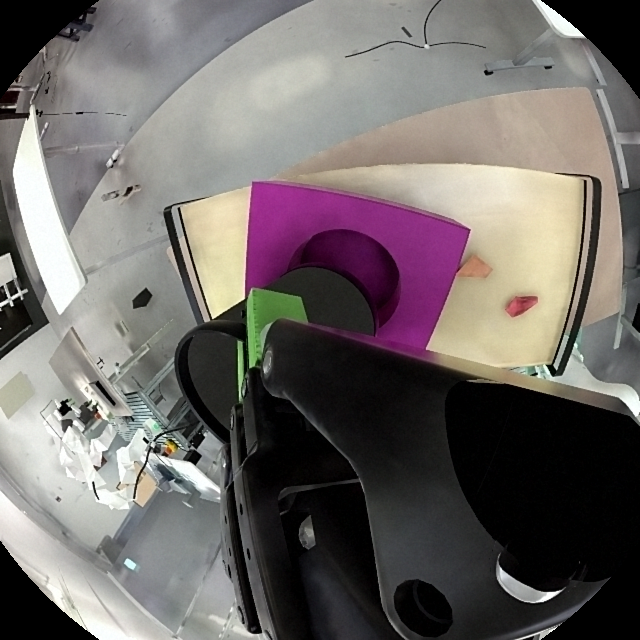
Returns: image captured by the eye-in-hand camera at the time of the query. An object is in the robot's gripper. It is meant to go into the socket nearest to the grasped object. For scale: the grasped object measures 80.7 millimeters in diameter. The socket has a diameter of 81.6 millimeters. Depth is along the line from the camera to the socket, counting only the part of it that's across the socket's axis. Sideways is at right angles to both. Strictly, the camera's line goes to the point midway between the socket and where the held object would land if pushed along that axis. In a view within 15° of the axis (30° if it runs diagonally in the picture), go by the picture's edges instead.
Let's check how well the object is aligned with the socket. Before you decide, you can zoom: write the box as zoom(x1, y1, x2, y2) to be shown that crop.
zoom(210, 140, 490, 420)
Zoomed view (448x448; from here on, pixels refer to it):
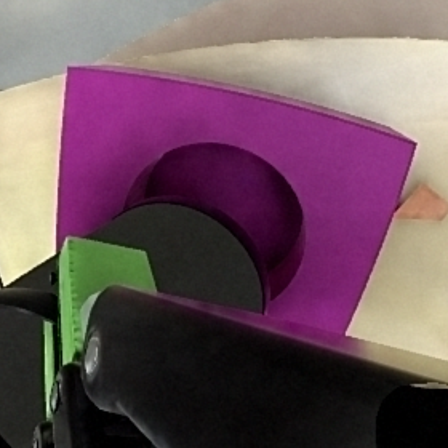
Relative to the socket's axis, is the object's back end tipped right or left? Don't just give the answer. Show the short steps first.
Leading end at (179, 285)
10 mm back along its center line: (170, 294)
If it were straight, that would be at (173, 296)
The difference has a component of 3.6 px left
At about 2.39 px/mm, that's 3.6 / 2.39 = 1.5 mm
Its back end leans asin(1.5 / 10) = 9° that way, so its leading end points right
Answer: Left
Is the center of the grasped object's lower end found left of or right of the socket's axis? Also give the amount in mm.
3.7 mm left
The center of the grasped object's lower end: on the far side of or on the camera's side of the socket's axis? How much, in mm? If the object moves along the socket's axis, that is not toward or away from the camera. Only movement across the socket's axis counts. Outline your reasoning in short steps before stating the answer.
Leading end at (179, 285), socket at (211, 236)
Gap along the axis ≈ 10.2 mm
Pushed straight in, it lands at (184, 274)
Its miss has a component of 46.4 px away from the camera
Scale that way ≈ 2.0 px/mm
Offset = 46.4 / 2.0 = 23.2 mm
Answer: 23.2 mm to the far side
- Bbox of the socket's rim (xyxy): [121, 142, 306, 316]
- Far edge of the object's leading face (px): (150, 349)
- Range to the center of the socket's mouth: 18.6 cm
